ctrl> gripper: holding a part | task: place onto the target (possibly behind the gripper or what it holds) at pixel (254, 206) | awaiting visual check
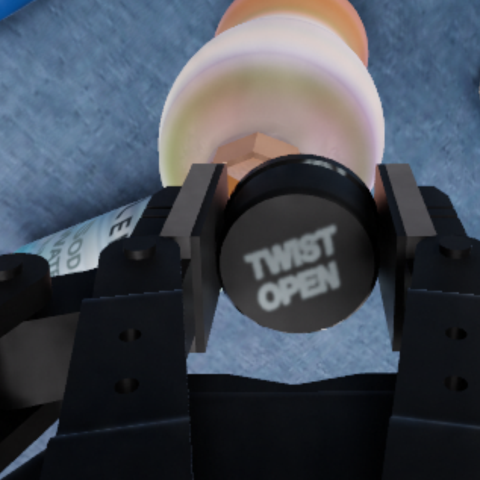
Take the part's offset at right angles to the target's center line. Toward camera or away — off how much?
4.1 mm toward the camera.
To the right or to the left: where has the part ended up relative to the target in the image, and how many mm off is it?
To the right, 10.7 mm
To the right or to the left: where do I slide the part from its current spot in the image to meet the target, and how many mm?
To the left, 10.7 mm
